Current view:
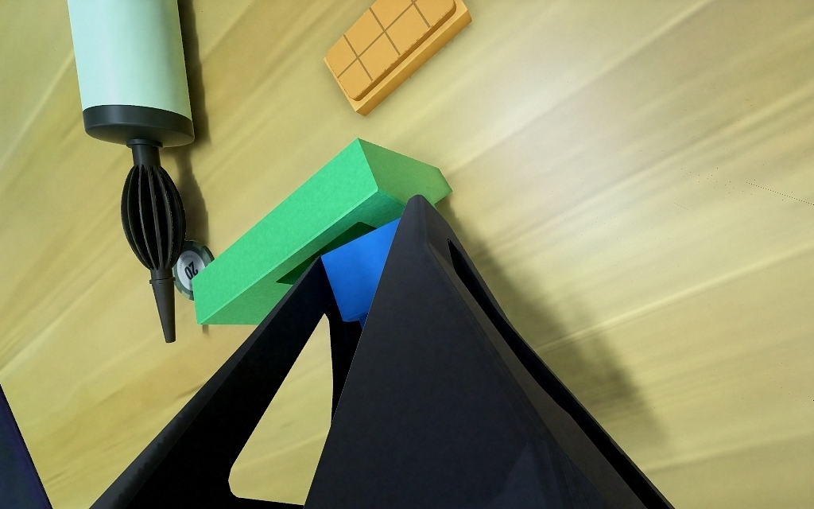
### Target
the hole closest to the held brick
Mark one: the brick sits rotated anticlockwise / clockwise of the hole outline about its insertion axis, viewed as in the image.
clockwise
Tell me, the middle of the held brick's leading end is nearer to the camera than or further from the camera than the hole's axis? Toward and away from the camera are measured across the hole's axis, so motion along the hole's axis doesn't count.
Nearer
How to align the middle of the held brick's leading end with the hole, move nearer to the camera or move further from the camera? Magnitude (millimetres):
Further, 12 mm
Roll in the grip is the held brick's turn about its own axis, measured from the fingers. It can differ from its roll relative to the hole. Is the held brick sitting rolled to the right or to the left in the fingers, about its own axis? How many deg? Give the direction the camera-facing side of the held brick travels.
Right, 15 deg
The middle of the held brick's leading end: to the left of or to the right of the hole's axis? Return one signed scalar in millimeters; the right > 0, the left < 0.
14
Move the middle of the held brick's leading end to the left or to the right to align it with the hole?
Left
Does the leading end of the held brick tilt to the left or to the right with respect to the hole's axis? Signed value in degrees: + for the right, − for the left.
-1
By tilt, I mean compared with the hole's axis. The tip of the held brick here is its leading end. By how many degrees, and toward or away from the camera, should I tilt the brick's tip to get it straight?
8 degrees, away from the camera.
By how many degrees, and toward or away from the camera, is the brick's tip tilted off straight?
8 degrees, toward the camera.
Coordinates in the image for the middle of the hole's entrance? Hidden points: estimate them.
(337, 259)
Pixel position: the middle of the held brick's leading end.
(379, 238)
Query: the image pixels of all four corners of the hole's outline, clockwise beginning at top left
(274, 282), (359, 221), (398, 236), (321, 288)
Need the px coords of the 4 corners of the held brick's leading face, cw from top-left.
(319, 256), (423, 206), (433, 221), (343, 264)
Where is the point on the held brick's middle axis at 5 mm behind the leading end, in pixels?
(385, 253)
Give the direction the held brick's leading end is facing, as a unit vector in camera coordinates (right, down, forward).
[-0.37, -0.89, 0.26]
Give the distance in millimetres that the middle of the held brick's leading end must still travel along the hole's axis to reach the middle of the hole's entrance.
4 mm
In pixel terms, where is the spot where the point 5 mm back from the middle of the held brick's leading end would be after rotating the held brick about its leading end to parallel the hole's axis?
(385, 252)
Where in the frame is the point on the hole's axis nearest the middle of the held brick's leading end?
(341, 270)
